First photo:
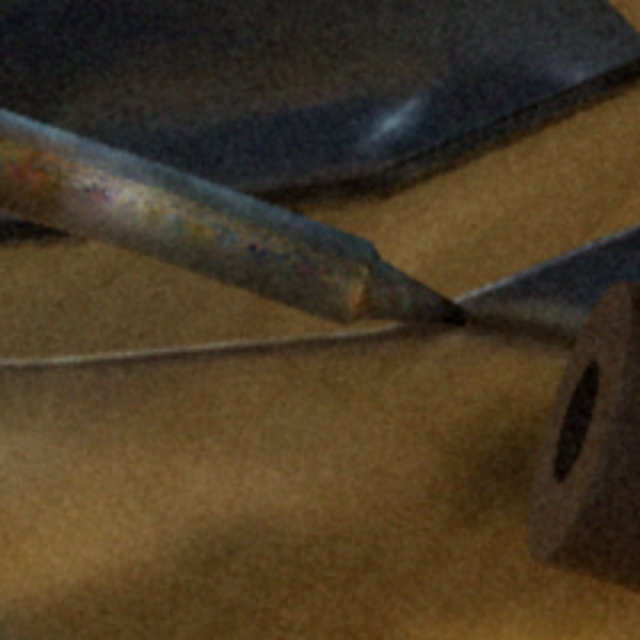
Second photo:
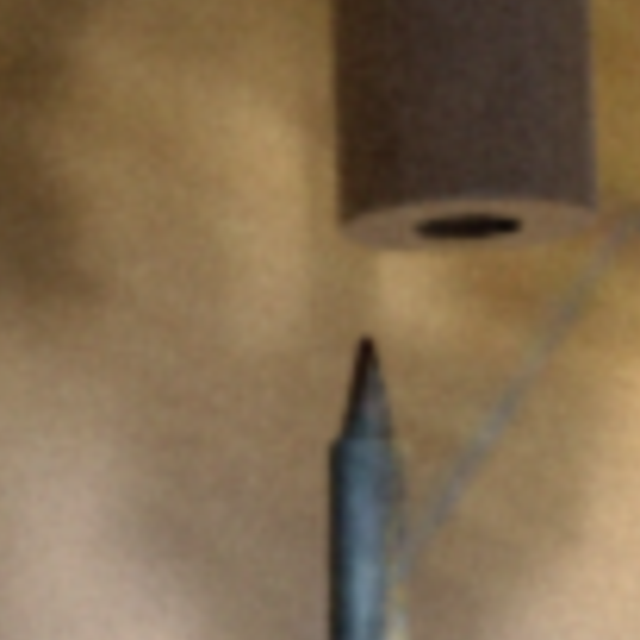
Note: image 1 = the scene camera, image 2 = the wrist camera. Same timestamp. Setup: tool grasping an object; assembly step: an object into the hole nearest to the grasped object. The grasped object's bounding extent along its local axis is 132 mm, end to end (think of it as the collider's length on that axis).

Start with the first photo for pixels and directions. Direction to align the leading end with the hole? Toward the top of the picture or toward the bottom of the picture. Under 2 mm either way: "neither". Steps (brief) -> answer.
Leading end at (471, 320), hole at (576, 422)
Gap along the axis ≈ 8.6 mm
Pushed straight in, it lands at (577, 352)
Its miss has a component of 66.8 px toward the top of the picture
Scale that way ≈ 13.41 px/mm
Offset = 66.8 / 13.41 = 5.0 mm
=> Down
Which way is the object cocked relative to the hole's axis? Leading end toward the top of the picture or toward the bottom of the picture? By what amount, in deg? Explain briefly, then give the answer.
Leading end at (471, 320)
30 mm back along its center line: (89, 204)
If it were straight, that would be at (89, 205)
The difference has a component of 0.5 px toward the top of the picture
At about 13.48 px/mm, that's 0.5 / 13.48 = 0.0 mm
Its rear end leans asin(0.0 / 30) = 0° that way
=> 0°
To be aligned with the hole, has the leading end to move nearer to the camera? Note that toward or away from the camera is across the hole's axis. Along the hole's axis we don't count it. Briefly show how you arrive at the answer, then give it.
The first photo: leading end at (471, 320), hole at (576, 422)
The second photo: leading end at (365, 336), hole at (468, 227)
Let g be the gap along the axis, d the offset away from the first photo's camera, and s the offset downward in the first photo
s ≈ -5.0 mm
In the first photo it looks 9.9 mm out along the axis: 0.98 g + 0.21 d = 9.9
In the second photo it looks -8.9 mm across the axis (right is positive): -0.84 d + 0.54 s = -8.9
Solving: g = 8.5 mm, d = 7.4 mm
=> Yes
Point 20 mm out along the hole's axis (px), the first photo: (314, 344)
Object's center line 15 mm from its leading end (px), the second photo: (372, 518)
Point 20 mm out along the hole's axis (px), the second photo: (477, 470)
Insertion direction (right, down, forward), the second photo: [-0.04, -1.00, 0.02]
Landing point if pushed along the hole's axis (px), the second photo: (361, 232)
